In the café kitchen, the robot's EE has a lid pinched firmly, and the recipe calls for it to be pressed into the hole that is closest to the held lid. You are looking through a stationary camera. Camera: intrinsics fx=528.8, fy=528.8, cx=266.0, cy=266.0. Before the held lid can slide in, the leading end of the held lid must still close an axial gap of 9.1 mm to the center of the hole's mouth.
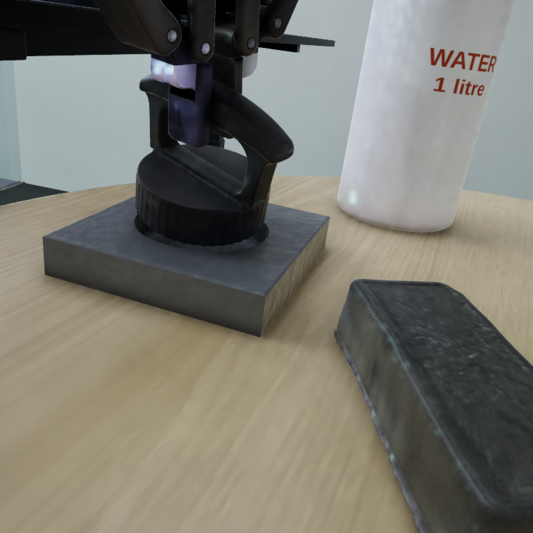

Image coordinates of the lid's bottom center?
[201, 208]

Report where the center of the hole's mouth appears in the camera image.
[202, 224]

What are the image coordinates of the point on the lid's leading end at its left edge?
[135, 201]

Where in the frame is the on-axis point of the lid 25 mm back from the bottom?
[205, 166]

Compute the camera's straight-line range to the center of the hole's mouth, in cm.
29.0 cm

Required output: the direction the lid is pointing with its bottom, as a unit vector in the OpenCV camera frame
[-0.16, 0.78, 0.61]

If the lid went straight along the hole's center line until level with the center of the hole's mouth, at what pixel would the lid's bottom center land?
[200, 224]

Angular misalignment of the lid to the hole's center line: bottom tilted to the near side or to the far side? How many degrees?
13° to the far side

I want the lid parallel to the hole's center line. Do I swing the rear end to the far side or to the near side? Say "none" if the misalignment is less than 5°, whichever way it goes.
Far side

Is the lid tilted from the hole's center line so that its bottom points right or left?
Left

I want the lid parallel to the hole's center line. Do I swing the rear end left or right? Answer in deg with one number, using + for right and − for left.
-2

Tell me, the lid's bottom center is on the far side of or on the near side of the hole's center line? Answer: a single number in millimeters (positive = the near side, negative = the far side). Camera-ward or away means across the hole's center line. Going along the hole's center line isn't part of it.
1.0

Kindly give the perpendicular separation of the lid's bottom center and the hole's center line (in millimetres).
1.7
